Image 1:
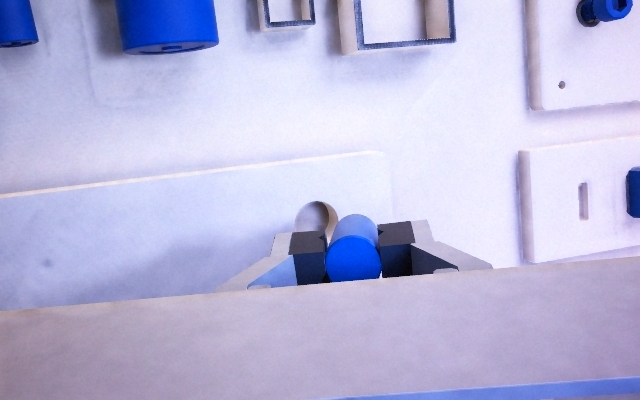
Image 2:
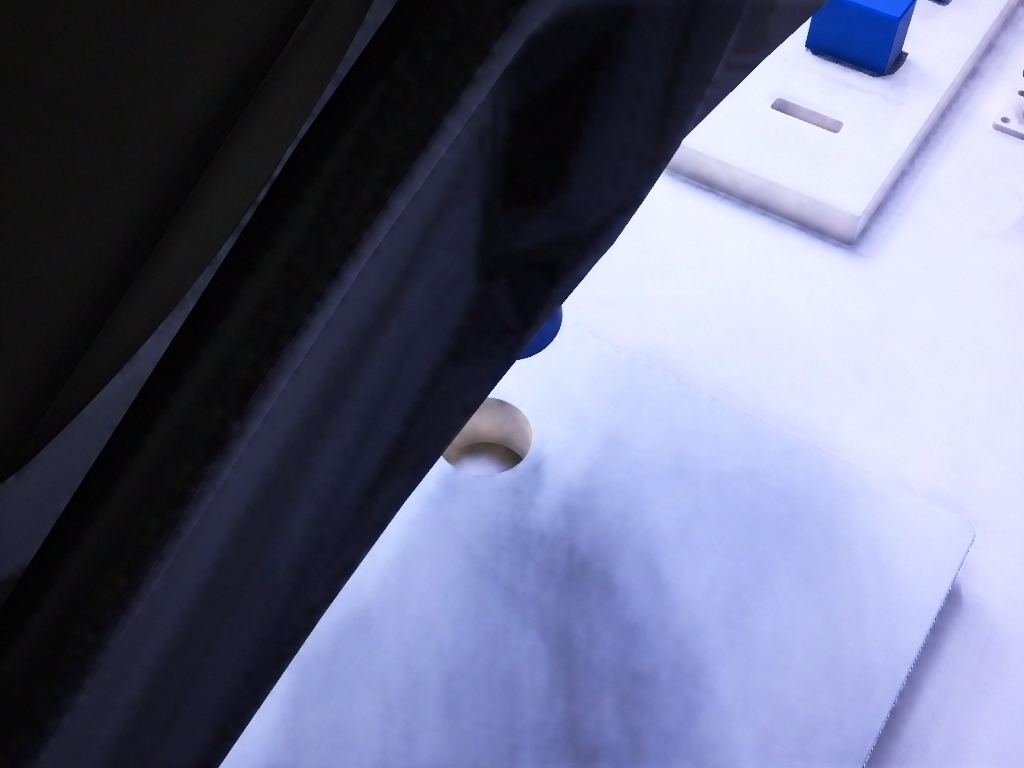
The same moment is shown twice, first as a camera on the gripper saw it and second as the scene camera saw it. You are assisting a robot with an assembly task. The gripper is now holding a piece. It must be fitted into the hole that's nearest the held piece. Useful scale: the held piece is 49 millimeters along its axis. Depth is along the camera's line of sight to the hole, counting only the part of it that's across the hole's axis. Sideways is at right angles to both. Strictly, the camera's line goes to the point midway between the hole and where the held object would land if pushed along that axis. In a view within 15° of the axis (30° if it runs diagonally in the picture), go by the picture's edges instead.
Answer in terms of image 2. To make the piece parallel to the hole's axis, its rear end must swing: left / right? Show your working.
Leading end at (516, 319)
10 mm back along its center line: (504, 290)
If it were straight, that would be at (517, 277)
The difference has a component of 13.9 px left
At about 6.26 px/mm, that's 13.9 / 6.26 = 2.2 mm
Its rear end leans asin(2.2 / 10) = 13° that way, so its leading end points right
Answer: right
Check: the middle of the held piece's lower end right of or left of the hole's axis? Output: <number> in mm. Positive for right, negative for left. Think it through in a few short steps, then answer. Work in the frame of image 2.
Leading end at (516, 319), hole at (484, 435)
Gap along the axis ≈ 24.6 mm
Pushed straight in, it lands at (514, 410)
Its miss has a component of 30.4 px right
Scale that way ≈ 5.55 px/mm
Offset = 30.4 / 5.55 = 5.5 mm
Answer: +5.5
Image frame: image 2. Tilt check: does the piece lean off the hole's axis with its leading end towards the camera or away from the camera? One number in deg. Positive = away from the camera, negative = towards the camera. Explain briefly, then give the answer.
Leading end at (516, 319)
10 mm back along its center line: (504, 290)
If it were straight, that would be at (517, 277)
The difference has a component of 10.4 px towards the camera
At about 4.53 px/mm, that's 10.4 / 4.53 = 2.3 mm
Its rear end leans asin(2.3 / 10) = 13° that way, so its leading end points away from the camera
Answer: +13
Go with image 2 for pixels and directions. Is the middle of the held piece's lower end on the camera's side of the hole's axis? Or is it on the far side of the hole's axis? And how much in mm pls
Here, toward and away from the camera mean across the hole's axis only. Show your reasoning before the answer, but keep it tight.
Image 2: leading end at (516, 319), hole at (484, 435)
Image 1: leading end at (355, 236), hole at (316, 223)
Let g be the gap along the axis, d the offset away from image 2's camera, and s the offset to the right in image 2
s ≈ 5.5 mm
In image 2 it looks 19.2 mm out along the axis: 0.6 g + 0.8 d - 0.02 s = 19.2
In image 1 it looks -3.8 mm across the axis (down is positive): -0.96 d + 0.29 s = -3.8
Solving: g = 24.7 mm, d = 5.6 mm
Answer: far side, 5.6 mm
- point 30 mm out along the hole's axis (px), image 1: (338, 237)
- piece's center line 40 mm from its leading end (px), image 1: (353, 257)
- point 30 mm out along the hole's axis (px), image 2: (483, 322)
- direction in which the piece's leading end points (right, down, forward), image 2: [0.21, 0.42, 0.88]
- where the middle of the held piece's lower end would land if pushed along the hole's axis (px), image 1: (336, 224)
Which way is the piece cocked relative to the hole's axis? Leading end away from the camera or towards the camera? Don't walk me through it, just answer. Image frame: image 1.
away
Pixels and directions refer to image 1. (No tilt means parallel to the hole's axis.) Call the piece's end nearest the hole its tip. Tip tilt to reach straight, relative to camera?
17° toward the camera.
